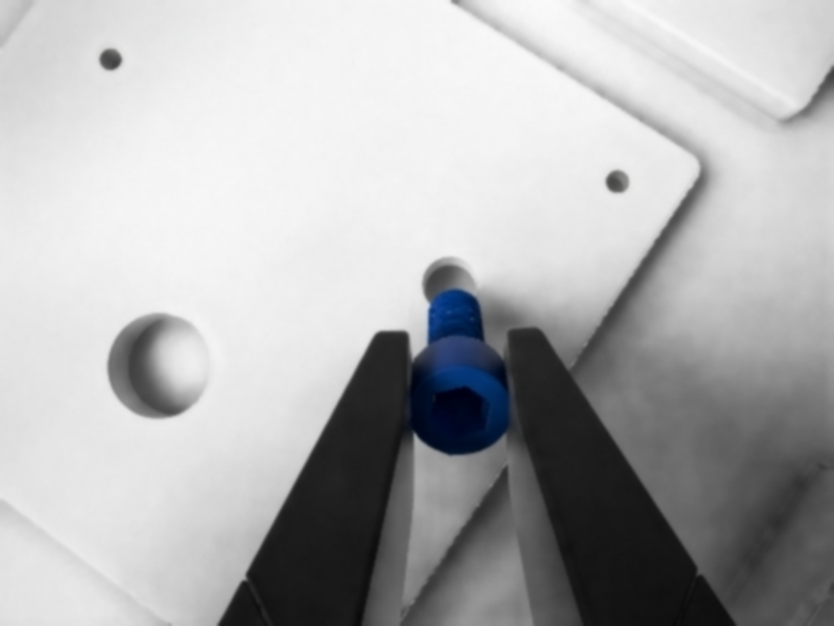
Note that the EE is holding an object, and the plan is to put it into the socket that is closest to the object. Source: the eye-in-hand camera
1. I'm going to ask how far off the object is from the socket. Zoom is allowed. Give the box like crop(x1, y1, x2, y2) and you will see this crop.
crop(310, 100, 630, 420)
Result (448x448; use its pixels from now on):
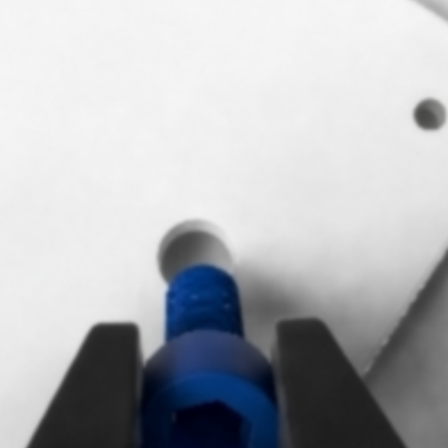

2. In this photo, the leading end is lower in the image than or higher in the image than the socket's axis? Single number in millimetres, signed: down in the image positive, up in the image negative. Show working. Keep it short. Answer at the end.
Leading end at [202, 296], socket at [196, 257]
Gap along the axis ≈ 5.4 mm
Pushed straight in, it lands at [202, 299]
Its miss has a component of 42.0 px down in the image
Scale that way ≈ 8.58 px/mm
Offset = 42.0 / 8.58 = 4.9 mm
So: 4.9

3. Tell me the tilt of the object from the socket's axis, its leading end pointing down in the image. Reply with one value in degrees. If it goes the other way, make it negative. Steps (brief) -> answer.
Leading end at [202, 296]
20 mm back along its center line: [207, 388]
If it were straight, that would be at [203, 279]
The difference has a component of 108.0 px down in the image
At about 10.99 px/mm, that's 108.0 / 10.99 = 9.8 mm
Its rear end leans asin(9.8 / 20) = 29° that way, so its leading end points up in the image
So: -29

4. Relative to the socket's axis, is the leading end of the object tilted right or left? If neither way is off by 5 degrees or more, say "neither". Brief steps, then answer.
Leading end at [202, 296]
20 mm back along its center line: [207, 388]
If it were straight, that would be at [203, 279]
The difference has a component of 4.0 px right
At about 11.01 px/mm, that's 4.0 / 11.01 = 0.4 mm
Its rear end leans asin(0.4 / 20) = 1° that way, so its leading end points left
So: neither
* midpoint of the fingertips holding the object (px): [196, 354]
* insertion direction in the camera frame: [0.05, 0.07, 1.00]
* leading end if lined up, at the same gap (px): [196, 252]
